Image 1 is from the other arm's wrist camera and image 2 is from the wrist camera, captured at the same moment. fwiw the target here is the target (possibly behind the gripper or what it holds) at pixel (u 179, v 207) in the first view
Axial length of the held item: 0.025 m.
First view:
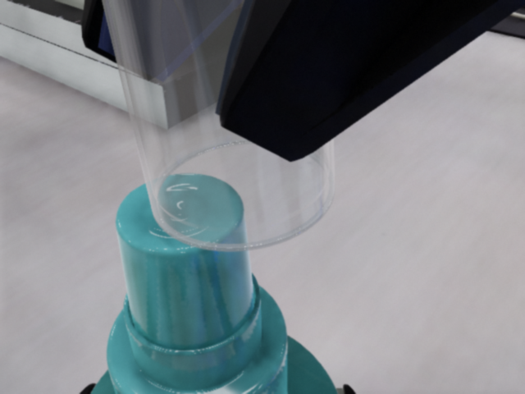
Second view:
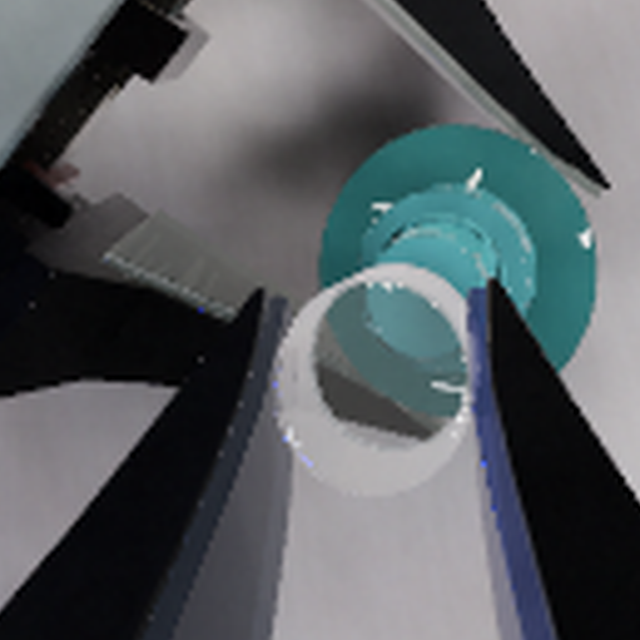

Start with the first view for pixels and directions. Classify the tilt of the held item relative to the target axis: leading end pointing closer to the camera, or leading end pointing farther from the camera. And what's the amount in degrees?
Closer, 1 degree
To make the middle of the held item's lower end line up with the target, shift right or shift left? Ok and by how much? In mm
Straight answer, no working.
Left, 7.2 mm
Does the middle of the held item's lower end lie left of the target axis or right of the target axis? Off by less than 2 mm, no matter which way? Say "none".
Right
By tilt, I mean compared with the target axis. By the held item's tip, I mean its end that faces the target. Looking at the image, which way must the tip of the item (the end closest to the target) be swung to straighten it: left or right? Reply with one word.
left
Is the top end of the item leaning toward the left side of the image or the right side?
Left side
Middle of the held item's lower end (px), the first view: (242,188)
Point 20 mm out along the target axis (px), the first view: (157,31)
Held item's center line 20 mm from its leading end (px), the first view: (218,6)
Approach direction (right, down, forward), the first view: [0.00, 0.79, 0.61]
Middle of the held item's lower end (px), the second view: (395,355)
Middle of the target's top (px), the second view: (424,296)
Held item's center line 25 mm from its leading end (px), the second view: (372,384)
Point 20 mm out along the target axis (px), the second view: (401,319)
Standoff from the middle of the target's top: 1.8 mm
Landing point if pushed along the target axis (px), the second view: (397,353)
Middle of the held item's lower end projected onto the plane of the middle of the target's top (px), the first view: (243,201)
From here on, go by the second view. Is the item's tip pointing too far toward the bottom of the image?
Yes
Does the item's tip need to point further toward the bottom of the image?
No
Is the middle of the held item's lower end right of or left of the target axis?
Left
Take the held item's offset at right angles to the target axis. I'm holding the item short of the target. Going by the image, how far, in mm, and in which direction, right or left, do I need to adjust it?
3.2 mm, right
